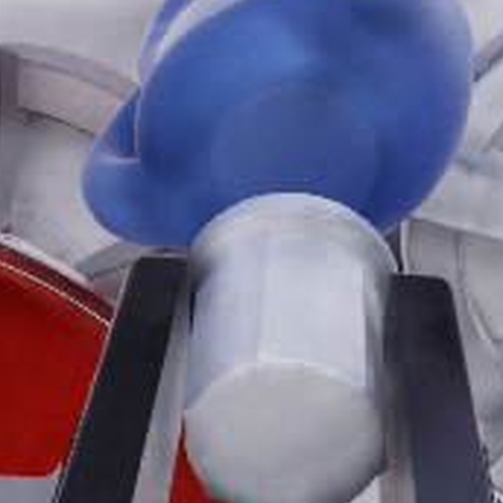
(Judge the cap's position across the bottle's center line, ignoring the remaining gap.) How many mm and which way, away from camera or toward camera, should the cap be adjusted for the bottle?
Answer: 9 mm toward the camera.

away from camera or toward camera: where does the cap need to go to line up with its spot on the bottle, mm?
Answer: toward camera, 9 mm

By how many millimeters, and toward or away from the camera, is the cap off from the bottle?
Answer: 9 mm away from the camera.

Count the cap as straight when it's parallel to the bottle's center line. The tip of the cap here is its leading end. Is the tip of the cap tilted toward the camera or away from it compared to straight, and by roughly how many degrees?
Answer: Toward the camera, 8°

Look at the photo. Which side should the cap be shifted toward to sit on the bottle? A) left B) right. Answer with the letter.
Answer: A
